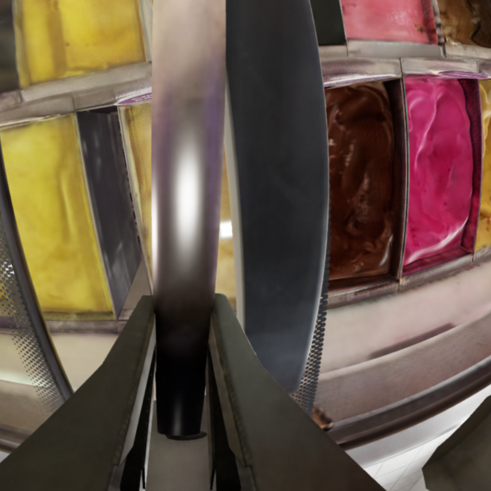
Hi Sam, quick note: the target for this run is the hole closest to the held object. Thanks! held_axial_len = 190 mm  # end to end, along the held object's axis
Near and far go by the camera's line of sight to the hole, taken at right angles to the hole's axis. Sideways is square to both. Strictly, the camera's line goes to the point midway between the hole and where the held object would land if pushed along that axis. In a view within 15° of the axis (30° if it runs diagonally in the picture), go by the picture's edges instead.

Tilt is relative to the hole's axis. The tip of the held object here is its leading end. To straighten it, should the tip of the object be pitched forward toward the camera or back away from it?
The tip should be pitched back away from the camera.
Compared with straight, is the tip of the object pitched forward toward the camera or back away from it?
The tip is pitched forward toward the camera.
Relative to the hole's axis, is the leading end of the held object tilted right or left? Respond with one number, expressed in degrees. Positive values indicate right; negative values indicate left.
-14
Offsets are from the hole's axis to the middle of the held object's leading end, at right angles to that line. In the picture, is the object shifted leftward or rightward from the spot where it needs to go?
It's shifted leftward.
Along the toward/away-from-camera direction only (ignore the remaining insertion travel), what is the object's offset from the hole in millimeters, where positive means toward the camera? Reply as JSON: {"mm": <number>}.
{"mm": 5.0}
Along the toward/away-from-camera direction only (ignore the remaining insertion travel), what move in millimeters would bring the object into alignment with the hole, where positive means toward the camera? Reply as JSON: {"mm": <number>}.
{"mm": -5.0}
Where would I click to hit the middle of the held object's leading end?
x=178, y=432
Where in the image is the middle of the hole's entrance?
x=185, y=435
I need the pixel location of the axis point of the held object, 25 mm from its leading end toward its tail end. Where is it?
x=180, y=397
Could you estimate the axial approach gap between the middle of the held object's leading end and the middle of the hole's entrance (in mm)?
20.1
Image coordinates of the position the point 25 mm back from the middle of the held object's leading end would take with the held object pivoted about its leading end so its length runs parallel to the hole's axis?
x=166, y=410
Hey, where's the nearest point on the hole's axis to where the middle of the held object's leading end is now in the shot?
x=178, y=421
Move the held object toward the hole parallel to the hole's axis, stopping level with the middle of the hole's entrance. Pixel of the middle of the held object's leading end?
x=185, y=445
